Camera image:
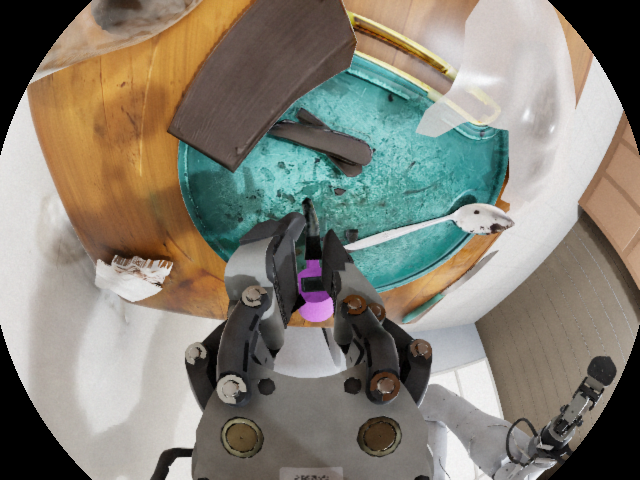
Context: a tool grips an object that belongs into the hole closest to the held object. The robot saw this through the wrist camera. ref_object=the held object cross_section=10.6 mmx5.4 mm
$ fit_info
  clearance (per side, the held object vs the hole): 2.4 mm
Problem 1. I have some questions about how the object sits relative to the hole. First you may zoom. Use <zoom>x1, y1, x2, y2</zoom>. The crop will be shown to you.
<zoom>250, 190, 390, 330</zoom>
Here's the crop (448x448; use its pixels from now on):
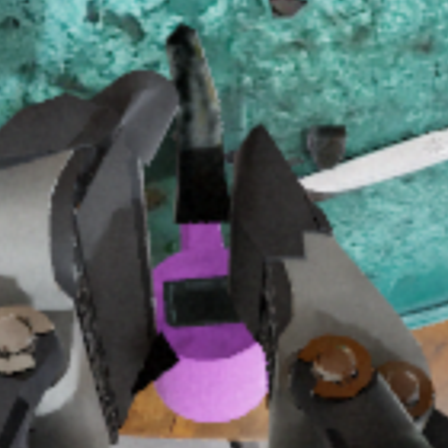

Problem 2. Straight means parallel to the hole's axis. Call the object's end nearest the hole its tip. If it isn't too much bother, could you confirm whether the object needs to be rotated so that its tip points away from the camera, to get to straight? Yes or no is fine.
Yes

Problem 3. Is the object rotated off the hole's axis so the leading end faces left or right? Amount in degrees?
right, 1°

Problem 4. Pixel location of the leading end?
(202, 217)

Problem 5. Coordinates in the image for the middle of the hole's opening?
(207, 300)

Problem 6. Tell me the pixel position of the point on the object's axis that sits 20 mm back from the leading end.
(194, 130)

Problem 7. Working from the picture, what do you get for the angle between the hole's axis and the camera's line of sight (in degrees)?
33°

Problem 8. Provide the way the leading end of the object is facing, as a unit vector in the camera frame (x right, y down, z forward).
[0.05, 0.78, 0.62]

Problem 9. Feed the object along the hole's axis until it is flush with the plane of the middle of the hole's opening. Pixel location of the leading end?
(207, 300)

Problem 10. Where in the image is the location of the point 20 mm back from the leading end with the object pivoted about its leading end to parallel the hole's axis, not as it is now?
(197, 139)
